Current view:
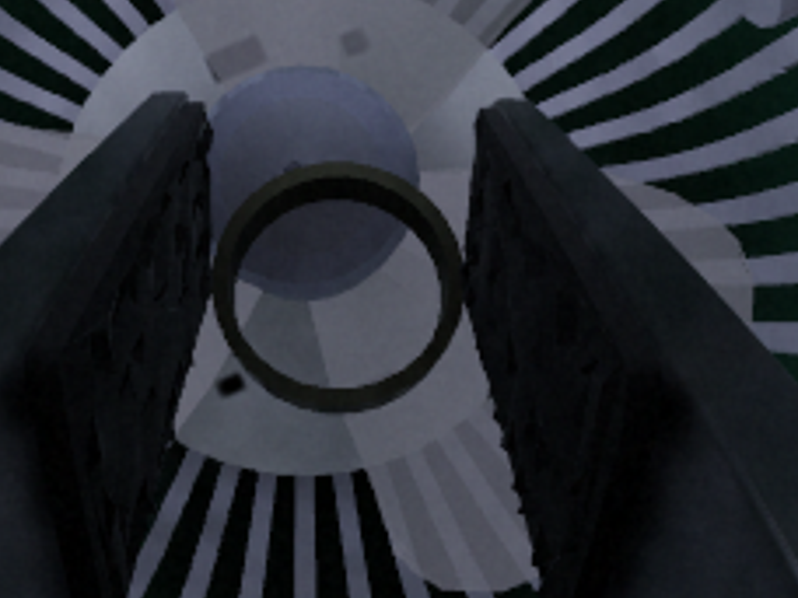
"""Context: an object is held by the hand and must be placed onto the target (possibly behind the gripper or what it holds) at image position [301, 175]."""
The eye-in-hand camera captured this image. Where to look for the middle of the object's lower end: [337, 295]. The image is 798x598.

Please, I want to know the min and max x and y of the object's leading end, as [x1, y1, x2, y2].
[220, 186, 456, 414]
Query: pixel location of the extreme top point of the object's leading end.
[337, 185]
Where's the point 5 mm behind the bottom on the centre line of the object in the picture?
[338, 284]
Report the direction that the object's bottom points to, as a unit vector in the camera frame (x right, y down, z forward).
[-0.02, 0.31, 0.95]
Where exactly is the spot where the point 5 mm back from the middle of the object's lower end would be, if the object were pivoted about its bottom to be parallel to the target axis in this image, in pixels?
[338, 294]
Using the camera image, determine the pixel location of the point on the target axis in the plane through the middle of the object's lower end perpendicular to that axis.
[300, 169]
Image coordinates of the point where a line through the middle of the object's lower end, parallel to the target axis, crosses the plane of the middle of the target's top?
[337, 297]
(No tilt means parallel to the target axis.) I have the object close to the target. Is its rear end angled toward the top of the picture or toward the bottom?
Top
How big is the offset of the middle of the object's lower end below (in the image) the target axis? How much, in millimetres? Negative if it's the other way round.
15.4
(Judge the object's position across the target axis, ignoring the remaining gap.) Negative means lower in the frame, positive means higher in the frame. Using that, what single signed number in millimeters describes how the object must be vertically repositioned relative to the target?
+15.4 mm
